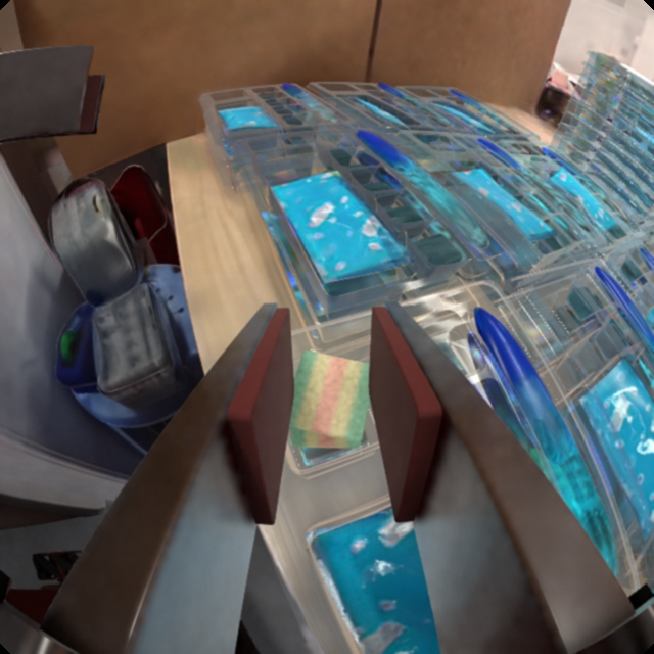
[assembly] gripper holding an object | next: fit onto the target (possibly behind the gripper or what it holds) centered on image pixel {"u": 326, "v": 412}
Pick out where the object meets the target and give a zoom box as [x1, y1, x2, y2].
[270, 330, 420, 480]
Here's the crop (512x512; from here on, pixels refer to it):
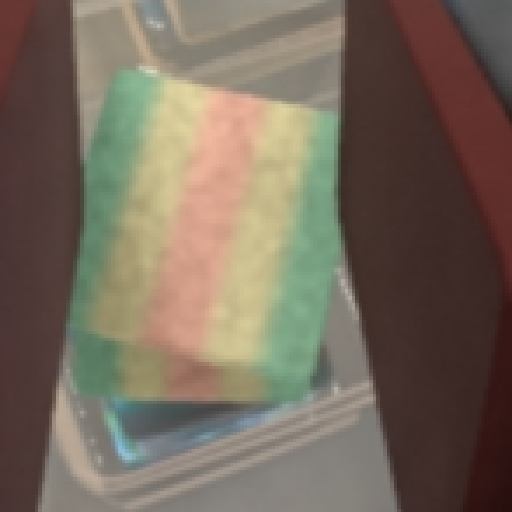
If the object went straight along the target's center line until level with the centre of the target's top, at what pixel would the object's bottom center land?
(195, 282)
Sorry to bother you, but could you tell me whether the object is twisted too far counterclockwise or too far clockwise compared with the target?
Clockwise
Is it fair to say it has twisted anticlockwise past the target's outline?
No
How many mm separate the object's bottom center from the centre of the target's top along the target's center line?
15 mm
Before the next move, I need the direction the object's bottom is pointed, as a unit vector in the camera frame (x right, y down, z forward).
[0.00, 0.55, 0.83]
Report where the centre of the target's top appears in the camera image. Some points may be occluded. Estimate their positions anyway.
(194, 280)
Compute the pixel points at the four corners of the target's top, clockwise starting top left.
(84, 165), (306, 173), (312, 398), (71, 392)
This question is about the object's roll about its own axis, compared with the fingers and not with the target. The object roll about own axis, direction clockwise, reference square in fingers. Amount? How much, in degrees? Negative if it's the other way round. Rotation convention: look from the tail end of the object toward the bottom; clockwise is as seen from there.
15
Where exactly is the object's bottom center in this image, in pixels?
(207, 226)
